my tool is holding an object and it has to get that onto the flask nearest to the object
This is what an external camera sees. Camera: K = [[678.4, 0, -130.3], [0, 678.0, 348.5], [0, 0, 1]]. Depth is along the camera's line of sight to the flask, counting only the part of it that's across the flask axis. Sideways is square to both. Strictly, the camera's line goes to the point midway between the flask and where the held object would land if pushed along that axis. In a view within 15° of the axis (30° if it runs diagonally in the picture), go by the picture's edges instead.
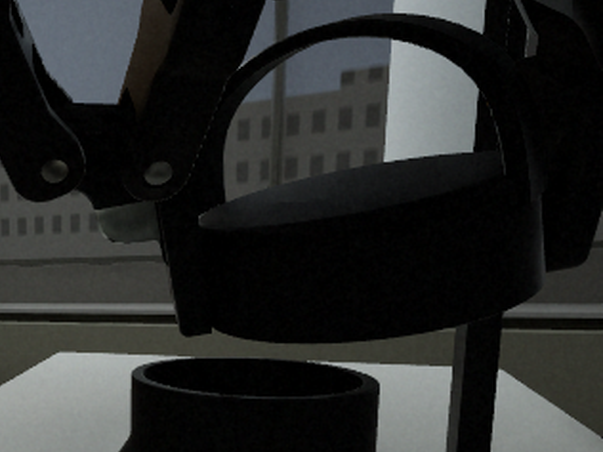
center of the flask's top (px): (245,374)
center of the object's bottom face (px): (354,296)
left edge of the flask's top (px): (131,368)
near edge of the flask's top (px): (237,398)
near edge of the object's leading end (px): (368,342)
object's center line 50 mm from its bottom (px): (325,63)
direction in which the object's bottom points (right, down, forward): [0.28, 0.93, 0.23]
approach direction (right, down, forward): [0.05, 0.99, 0.15]
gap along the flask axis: 19.0 mm
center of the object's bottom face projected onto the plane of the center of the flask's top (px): (349,380)

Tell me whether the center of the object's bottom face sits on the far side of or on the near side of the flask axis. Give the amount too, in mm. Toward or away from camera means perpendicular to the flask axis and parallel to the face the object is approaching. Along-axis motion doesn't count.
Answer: Can't tell exactly from this view: probably between 5.0 mm to the near side and 5.0 mm to the far side. I'd look again from closer, or from another side.

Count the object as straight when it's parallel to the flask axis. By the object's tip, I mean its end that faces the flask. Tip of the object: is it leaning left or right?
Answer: Right.

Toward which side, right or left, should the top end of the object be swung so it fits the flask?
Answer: right

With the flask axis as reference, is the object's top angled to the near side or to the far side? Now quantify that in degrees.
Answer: near side, 11 deg

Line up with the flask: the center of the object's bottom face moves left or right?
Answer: left

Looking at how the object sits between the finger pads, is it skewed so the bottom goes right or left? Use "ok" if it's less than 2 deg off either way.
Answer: ok
